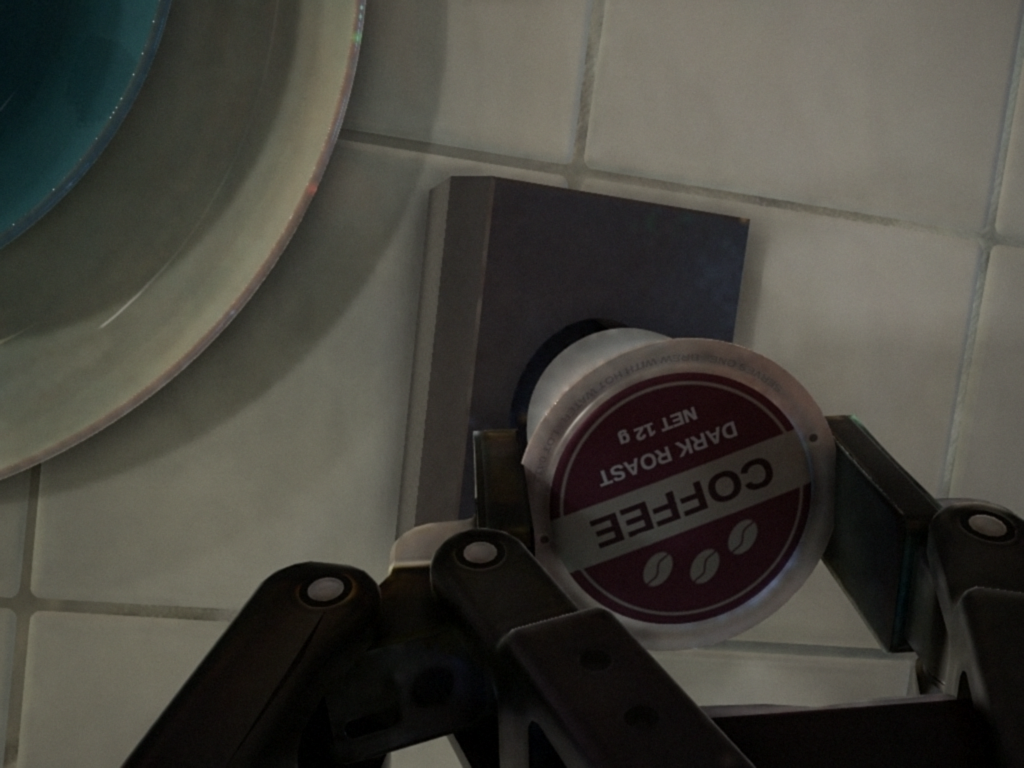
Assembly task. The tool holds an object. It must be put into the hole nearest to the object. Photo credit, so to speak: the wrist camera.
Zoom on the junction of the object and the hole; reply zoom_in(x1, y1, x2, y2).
zoom_in(380, 100, 890, 610)
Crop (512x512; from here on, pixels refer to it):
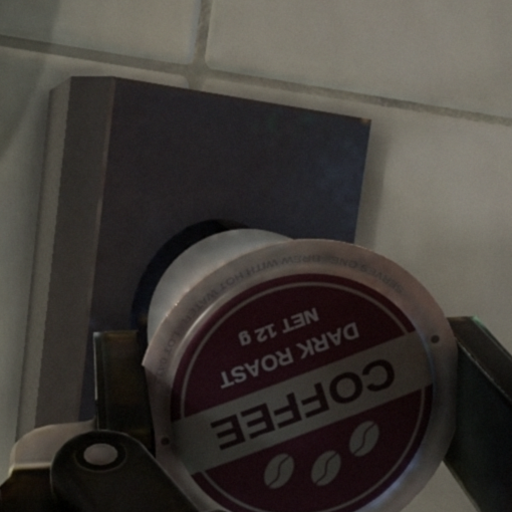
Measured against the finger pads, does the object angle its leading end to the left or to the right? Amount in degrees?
Left, 2.0°
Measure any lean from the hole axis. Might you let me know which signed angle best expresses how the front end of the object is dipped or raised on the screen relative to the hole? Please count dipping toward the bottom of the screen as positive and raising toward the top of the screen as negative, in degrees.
-11.8°
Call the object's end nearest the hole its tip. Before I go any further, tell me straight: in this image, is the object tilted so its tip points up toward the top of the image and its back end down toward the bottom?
Yes
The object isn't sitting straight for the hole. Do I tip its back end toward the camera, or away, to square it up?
Away
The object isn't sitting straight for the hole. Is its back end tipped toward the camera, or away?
Toward
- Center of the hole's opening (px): (211, 316)
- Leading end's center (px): (241, 321)
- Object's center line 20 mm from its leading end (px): (264, 352)
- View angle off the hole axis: 39.8°
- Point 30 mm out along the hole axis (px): (314, 349)
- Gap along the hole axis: 9 mm
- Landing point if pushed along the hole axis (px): (213, 312)
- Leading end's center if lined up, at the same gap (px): (239, 325)
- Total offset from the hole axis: 1 mm
